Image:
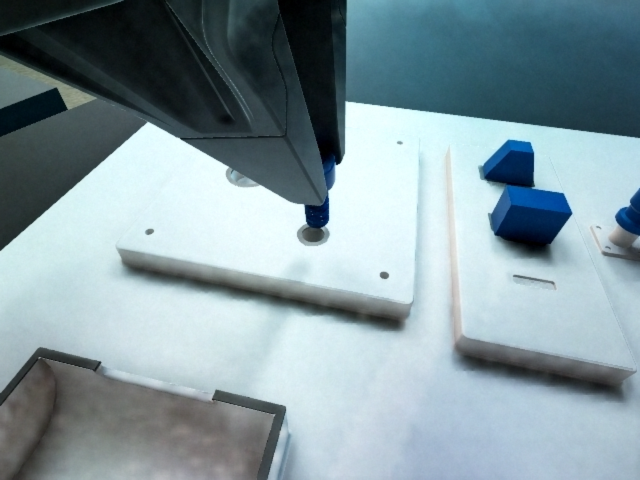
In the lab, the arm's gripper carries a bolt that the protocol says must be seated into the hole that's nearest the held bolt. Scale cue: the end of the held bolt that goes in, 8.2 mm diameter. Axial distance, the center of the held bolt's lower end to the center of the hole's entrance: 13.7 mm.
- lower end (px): (317, 219)
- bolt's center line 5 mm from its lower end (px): (316, 210)
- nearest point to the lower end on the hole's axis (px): (313, 207)
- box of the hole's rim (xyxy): [301, 226, 324, 242]
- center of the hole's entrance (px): (313, 234)
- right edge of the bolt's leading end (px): (329, 218)
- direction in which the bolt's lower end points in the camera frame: [0.04, 0.53, 0.85]
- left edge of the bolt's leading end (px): (305, 219)

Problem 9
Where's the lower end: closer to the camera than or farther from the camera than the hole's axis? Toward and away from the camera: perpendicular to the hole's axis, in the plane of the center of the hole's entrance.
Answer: closer

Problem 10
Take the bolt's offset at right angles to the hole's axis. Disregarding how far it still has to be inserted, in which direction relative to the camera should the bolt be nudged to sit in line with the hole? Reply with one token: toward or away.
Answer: away

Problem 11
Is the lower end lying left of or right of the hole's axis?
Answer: right

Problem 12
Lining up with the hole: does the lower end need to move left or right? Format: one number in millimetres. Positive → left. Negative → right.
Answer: 2

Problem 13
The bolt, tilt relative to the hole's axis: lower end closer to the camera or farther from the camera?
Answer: farther

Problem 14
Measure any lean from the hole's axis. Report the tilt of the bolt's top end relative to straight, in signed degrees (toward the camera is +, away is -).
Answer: +12°
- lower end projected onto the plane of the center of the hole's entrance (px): (316, 245)
